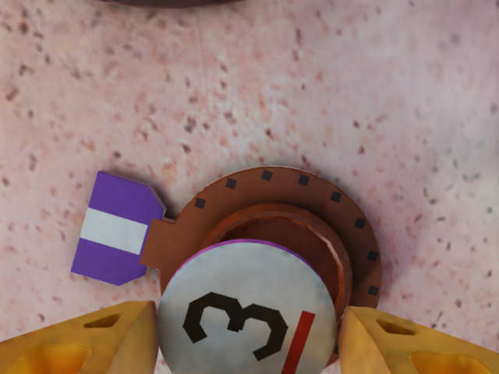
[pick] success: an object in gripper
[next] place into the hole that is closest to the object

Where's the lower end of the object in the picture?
(246, 321)
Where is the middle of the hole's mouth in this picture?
(273, 286)
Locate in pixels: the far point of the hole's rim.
(280, 352)
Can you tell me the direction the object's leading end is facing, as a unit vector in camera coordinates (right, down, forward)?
[0.01, -0.18, 0.98]
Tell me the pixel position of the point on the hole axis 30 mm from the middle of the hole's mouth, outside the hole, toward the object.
(282, 331)
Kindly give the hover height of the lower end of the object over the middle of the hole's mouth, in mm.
30.6 mm
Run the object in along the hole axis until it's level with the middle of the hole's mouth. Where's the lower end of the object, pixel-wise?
(245, 277)
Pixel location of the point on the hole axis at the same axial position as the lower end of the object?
(282, 333)
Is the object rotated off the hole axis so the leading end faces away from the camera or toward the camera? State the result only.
toward
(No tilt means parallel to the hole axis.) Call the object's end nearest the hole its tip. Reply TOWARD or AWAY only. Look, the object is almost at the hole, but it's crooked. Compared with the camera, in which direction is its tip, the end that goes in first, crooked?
TOWARD
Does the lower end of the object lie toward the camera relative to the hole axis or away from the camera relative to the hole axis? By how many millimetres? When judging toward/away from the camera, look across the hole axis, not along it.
toward, 3.7 mm
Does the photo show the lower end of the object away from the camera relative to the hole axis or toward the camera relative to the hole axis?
toward
